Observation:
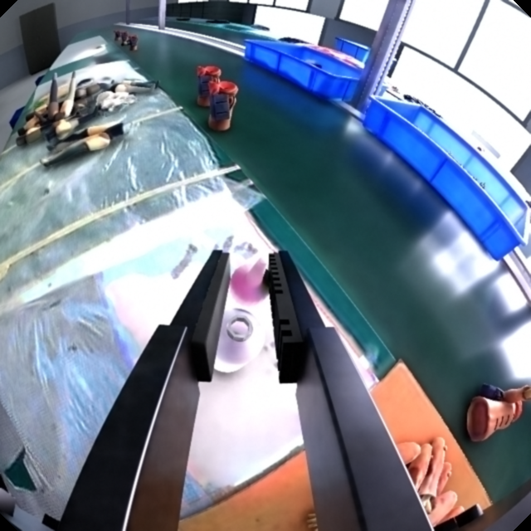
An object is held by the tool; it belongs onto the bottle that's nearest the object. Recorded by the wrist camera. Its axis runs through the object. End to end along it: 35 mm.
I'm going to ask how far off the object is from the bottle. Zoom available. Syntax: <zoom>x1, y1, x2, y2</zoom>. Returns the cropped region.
<zoom>170, 180, 380, 390</zoom>
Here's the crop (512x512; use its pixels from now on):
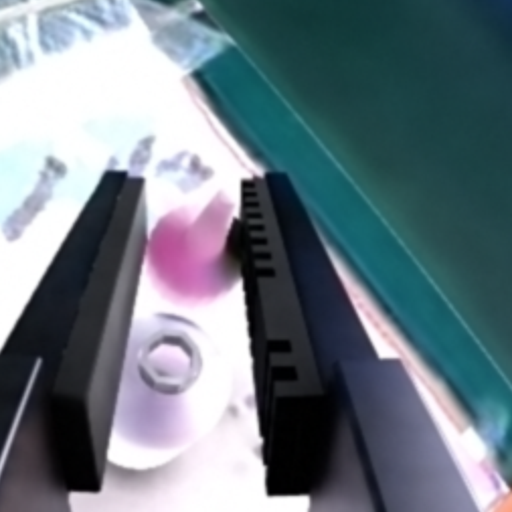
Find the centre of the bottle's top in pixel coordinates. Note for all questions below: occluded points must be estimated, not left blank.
(170, 356)
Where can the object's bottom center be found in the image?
(191, 263)
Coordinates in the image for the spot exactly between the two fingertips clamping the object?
(195, 210)
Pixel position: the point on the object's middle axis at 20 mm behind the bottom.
(207, 229)
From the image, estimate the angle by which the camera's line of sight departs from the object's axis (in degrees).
15
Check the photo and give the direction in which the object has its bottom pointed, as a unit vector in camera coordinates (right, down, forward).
[-0.18, 0.32, 0.93]
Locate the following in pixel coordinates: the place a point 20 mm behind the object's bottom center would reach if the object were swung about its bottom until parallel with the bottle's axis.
(205, 202)
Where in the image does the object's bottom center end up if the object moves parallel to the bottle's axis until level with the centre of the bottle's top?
(177, 321)
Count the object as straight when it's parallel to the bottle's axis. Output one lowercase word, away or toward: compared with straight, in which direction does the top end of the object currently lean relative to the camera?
toward
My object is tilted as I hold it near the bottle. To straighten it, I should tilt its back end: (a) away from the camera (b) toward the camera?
a
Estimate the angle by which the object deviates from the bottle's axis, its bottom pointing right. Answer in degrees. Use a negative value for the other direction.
-3
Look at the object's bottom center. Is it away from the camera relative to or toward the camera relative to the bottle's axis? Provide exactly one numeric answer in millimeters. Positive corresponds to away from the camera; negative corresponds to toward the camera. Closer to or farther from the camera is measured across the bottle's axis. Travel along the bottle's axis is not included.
8
